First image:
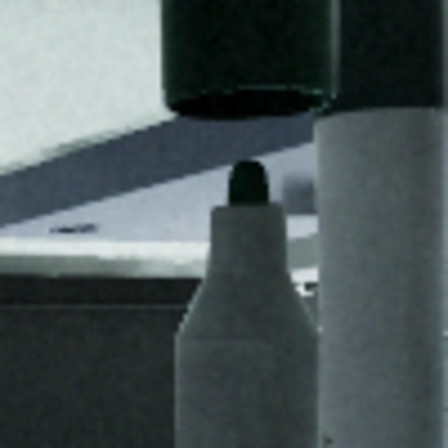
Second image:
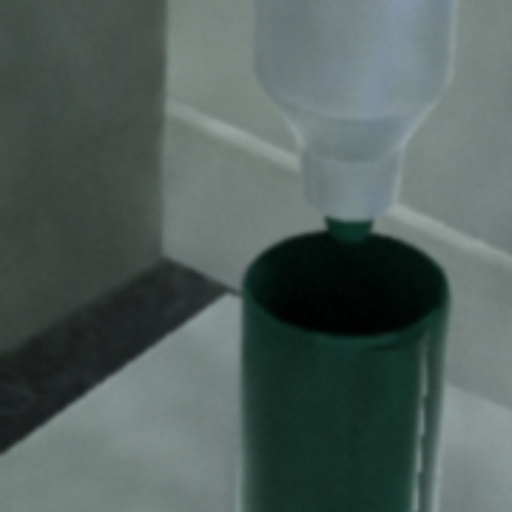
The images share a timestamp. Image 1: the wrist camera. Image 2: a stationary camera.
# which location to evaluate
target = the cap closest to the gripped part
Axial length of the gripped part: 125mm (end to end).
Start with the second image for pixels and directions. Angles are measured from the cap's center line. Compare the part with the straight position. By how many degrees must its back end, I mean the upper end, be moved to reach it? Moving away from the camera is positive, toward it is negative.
+3.1°
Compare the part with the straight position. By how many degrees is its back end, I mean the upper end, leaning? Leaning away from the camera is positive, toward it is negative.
-3.1°
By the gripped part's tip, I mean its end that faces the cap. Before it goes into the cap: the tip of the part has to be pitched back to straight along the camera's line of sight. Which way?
Toward the lens
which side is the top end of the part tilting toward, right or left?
left
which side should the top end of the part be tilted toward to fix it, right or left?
right
